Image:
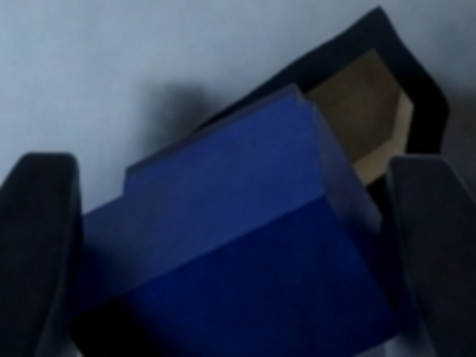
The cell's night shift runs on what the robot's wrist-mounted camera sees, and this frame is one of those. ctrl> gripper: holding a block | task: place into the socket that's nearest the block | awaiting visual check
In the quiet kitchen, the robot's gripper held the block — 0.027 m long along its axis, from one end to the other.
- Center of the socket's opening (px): (319, 151)
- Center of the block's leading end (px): (231, 162)
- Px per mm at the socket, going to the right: 11.3
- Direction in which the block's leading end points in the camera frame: [0.05, -0.28, 0.96]
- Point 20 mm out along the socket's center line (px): (331, 203)

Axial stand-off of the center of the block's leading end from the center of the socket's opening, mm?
Can't tell exactly when looking along the axis: probably 2 to 17 mm. A side view would settle it.
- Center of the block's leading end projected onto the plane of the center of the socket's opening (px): (232, 152)

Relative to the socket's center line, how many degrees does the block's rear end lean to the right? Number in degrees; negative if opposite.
1

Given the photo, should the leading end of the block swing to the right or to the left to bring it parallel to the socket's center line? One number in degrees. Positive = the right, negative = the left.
1

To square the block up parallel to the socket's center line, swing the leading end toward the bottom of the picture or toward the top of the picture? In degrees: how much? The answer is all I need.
14° down

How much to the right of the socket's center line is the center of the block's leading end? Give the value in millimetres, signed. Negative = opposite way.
-7.7
